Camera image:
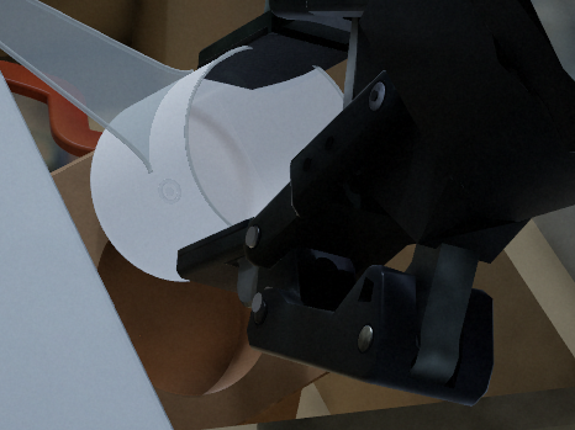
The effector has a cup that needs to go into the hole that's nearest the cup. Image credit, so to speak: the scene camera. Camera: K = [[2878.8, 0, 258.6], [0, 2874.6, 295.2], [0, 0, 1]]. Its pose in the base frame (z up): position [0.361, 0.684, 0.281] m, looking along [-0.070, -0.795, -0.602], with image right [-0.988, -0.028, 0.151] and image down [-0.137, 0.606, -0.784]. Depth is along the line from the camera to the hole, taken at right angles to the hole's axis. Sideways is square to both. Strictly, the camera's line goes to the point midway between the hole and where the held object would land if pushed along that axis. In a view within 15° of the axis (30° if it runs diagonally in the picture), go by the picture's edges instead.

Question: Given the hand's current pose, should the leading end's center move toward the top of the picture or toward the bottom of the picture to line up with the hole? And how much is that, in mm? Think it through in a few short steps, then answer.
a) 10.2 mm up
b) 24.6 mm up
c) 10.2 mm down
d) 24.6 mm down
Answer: Leading end at (168, 191), hole at (185, 298)
Gap along the axis ≈ 3.9 mm
Pushed straight in, it lands at (161, 195)
Its miss has a component of 103.0 px toward the top of the picture
Scale that way ≈ 4.18 px/mm
Offset = 103.0 / 4.18 = 24.6 mm
Answer: d

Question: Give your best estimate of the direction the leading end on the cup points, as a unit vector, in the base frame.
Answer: [0.43, -0.54, -0.73]

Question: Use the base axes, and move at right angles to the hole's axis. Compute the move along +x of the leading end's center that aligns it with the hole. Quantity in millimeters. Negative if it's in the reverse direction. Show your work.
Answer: Move toward the bottom of the picture ≈ 24.7 mm, along [-0.54, 0.51, -0.66]
Move to the far side ≈ -6.0 mm, along [-0.75, -0.65, 0.11]
x: 24.7 × -0.54 + -6.0 × -0.75 = -8.8 mm
Answer: -8.8

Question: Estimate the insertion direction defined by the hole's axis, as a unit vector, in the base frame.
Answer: [0.38, -0.56, -0.74]

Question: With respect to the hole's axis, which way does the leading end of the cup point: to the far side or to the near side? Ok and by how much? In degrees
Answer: Near side, 3°

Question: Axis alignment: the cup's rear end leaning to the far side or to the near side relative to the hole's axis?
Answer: Far side

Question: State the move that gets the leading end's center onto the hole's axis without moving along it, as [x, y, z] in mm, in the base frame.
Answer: [-8.9, 16.6, -17.0]
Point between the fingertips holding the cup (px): (221, 173)
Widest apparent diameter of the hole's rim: 197 px
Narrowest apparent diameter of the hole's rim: 172 px
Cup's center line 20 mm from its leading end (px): (211, 173)
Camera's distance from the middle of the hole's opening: 68.8 cm
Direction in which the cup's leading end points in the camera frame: [-0.52, 0.18, 0.83]
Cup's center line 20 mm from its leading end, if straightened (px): (206, 172)
